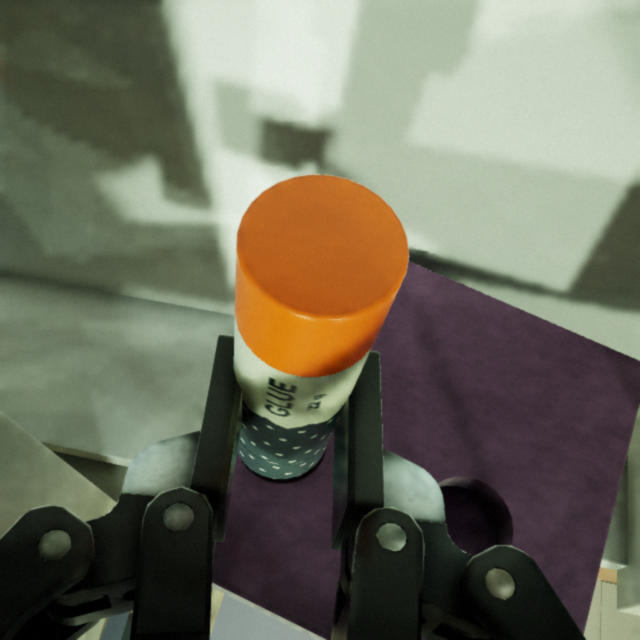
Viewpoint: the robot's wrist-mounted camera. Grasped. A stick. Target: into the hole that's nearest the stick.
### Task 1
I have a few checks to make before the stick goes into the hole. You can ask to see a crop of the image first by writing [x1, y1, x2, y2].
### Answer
[120, 280, 480, 640]
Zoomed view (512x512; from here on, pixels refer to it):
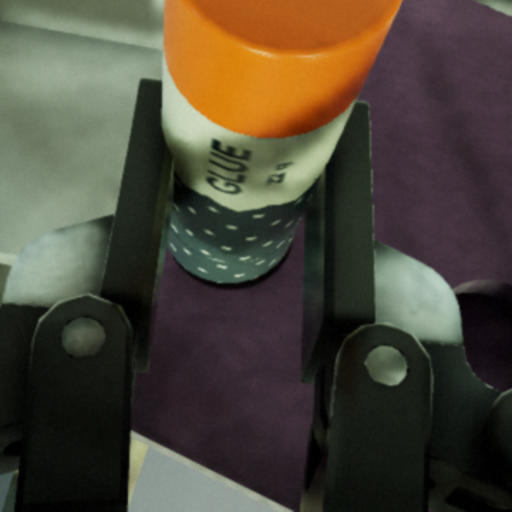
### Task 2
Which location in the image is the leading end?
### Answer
(228, 216)
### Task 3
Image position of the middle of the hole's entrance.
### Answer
(230, 223)
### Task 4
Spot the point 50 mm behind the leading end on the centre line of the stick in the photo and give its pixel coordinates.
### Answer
(247, 111)
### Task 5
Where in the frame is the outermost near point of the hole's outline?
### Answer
(220, 289)
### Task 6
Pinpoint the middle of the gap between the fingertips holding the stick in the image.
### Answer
(246, 121)
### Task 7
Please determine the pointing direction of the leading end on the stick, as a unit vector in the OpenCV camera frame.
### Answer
[-0.11, 0.45, 0.89]
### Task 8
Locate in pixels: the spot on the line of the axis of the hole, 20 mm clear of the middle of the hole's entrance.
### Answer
(235, 193)
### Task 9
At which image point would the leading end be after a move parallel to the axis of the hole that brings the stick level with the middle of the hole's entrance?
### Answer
(224, 240)
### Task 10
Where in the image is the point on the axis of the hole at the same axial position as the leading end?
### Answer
(234, 198)
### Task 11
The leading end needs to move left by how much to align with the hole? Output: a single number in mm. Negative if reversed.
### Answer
-1
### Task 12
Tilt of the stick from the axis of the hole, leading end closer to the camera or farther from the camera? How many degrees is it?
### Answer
closer, 1°
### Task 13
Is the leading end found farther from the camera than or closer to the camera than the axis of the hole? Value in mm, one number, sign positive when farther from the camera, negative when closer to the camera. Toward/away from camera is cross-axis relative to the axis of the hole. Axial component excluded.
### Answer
-4
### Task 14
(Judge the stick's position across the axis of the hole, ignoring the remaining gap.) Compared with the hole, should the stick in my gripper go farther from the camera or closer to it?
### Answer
It should go farther from the camera.
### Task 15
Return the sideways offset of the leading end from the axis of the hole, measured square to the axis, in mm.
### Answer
4 mm
